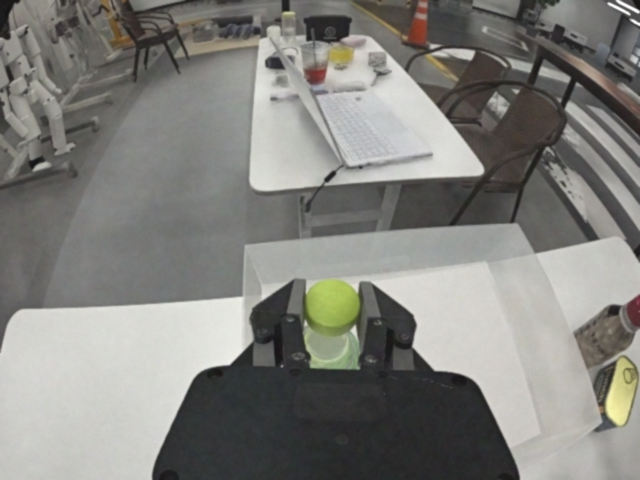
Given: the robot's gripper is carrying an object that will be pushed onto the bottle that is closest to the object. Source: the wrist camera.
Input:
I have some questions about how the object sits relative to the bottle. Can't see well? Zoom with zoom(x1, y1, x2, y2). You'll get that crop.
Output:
zoom(310, 260, 430, 380)
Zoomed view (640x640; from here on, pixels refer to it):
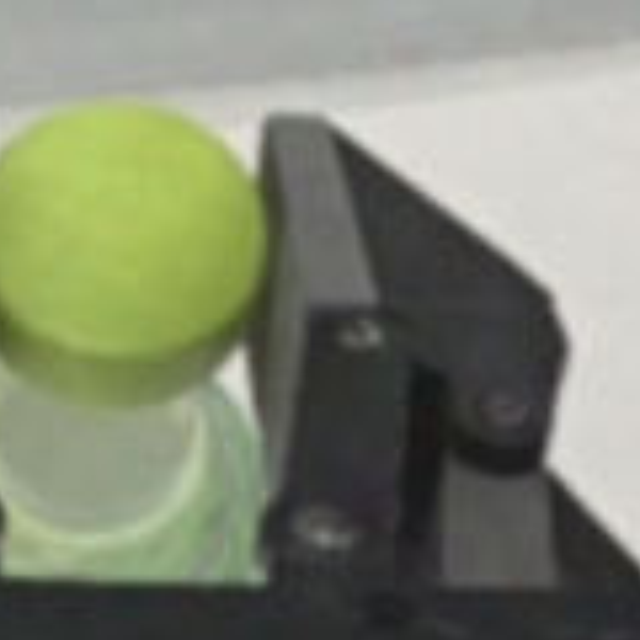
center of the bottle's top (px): (91, 405)
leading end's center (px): (113, 277)
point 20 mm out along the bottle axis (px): (99, 340)
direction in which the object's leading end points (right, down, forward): [-0.02, 0.63, 0.78]
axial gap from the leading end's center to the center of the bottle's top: 30.2 mm
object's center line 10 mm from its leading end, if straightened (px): (119, 234)
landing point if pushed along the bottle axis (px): (100, 383)
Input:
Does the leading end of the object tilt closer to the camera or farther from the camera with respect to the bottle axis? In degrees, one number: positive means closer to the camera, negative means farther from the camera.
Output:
0.7
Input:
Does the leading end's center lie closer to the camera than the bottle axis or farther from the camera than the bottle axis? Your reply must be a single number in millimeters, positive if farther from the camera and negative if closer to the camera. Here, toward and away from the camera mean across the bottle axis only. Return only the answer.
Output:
2.9
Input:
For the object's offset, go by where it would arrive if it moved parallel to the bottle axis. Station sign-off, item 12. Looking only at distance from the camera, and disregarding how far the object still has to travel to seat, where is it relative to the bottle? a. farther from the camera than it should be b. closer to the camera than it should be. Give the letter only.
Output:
a
